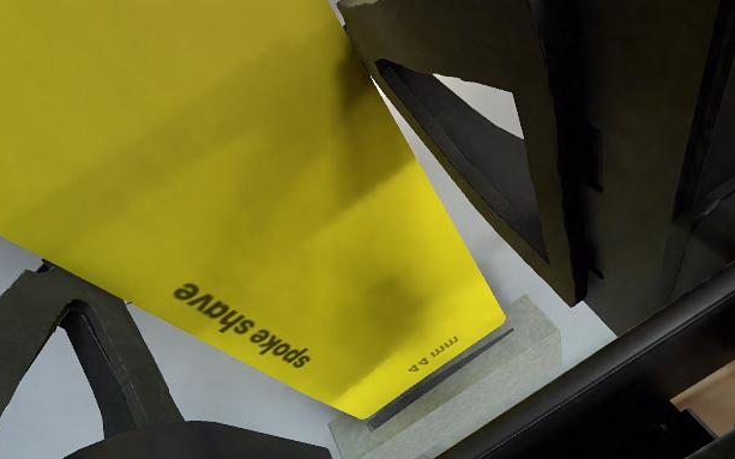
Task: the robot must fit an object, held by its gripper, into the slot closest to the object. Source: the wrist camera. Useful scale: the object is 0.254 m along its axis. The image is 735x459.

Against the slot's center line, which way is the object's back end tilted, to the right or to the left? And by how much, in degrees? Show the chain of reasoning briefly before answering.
Leading end at (433, 370)
50 mm back along its center line: (379, 320)
If it were straight, that would be at (395, 322)
The difference has a component of 15.8 px to the left
At about 2.83 px/mm, that's 15.8 / 2.83 = 5.6 mm
Its back end leans asin(5.6 / 50) = 6° that way, so its leading end points to the right
=> Left, 6°

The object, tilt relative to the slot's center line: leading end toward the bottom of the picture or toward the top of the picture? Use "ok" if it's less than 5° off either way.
ok
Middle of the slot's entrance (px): (439, 377)
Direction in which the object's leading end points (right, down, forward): [0.46, 0.49, 0.74]
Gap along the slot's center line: 8.6 mm
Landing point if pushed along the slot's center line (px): (438, 377)
